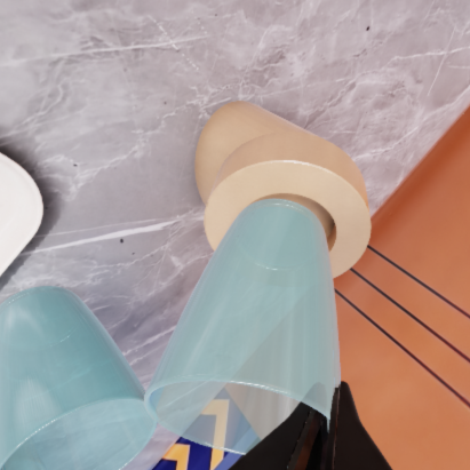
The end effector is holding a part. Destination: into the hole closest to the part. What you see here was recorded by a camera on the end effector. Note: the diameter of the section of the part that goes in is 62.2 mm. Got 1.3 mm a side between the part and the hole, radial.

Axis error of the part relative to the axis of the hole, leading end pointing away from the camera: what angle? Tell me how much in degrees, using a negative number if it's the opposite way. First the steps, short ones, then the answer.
Leading end at (279, 234)
50 mm back along its center line: (266, 298)
If it were straight, that would be at (271, 299)
The difference has a component of 0.6 px away from the camera
At about 1.18 px/mm, that's 0.6 / 1.18 = 0.5 mm
Its rear end leans asin(0.5 / 50) = 1° that way, so its leading end points toward the camera
Final answer: -1
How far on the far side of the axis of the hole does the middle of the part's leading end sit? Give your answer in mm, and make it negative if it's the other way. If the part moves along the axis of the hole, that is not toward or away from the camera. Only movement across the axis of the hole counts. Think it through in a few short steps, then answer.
Leading end at (279, 234), hole at (286, 234)
Gap along the axis ≈ 9.4 mm
Pushed straight in, it lands at (280, 224)
Its miss has a component of 9.0 px toward the camera
Scale that way ≈ 1.18 px/mm
Offset = 9.0 / 1.18 = 7.6 mm
Final answer: -7.6
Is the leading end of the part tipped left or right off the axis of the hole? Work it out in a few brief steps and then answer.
Leading end at (279, 234)
50 mm back along its center line: (266, 298)
If it were straight, that would be at (271, 299)
The difference has a component of 5.5 px left
At about 1.92 px/mm, that's 5.5 / 1.92 = 2.9 mm
Its rear end leans asin(2.9 / 50) = 3° that way, so its leading end points right
Final answer: right
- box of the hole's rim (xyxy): [236, 193, 336, 268]
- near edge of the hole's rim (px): (290, 193)
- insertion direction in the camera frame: [0.08, -0.72, 0.69]
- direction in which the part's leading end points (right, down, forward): [0.14, -0.72, 0.68]
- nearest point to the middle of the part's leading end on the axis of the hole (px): (285, 244)
